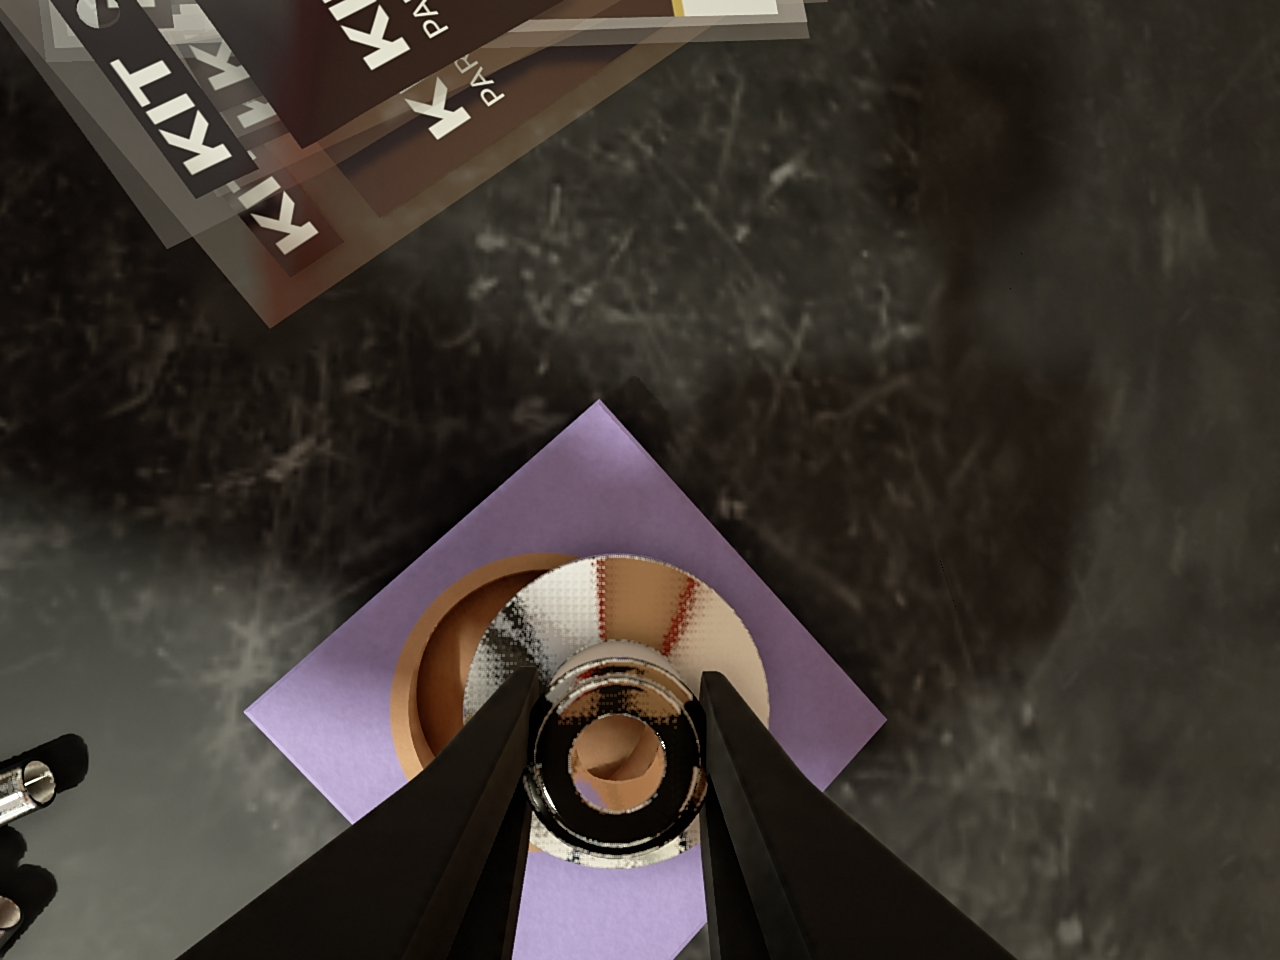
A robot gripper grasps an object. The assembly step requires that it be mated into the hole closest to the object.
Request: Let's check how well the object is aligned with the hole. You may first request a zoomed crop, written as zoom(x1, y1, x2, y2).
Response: zoom(400, 370, 970, 940)
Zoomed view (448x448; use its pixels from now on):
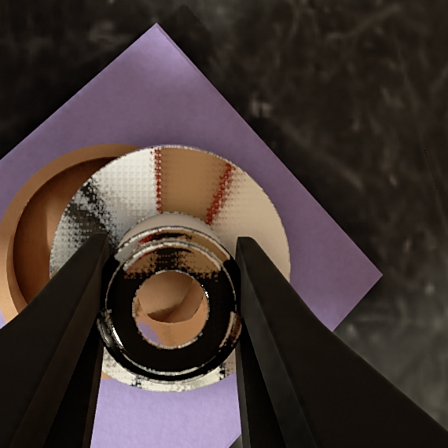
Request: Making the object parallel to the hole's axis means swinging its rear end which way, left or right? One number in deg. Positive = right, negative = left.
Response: 9
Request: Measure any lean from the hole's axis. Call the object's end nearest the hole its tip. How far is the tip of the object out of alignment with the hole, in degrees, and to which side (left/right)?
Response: 9 degrees, right
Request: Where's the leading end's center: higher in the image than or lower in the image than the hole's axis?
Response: Higher
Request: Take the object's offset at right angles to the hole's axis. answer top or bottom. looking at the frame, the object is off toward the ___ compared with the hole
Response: top
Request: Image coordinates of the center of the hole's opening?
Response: (112, 258)
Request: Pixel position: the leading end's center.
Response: (170, 259)
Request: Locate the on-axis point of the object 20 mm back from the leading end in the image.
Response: (170, 278)
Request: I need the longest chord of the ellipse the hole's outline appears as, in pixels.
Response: 211
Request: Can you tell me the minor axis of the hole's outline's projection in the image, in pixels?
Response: 200
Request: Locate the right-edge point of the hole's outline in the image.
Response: (210, 255)
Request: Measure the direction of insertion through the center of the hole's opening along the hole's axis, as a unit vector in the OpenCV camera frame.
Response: [-0.19, 0.09, 0.98]
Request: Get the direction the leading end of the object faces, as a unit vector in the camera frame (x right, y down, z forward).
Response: [-0.03, 0.10, 0.99]
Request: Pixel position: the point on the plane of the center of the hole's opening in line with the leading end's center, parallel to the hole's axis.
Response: (156, 242)
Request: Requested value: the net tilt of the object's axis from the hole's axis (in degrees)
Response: 9
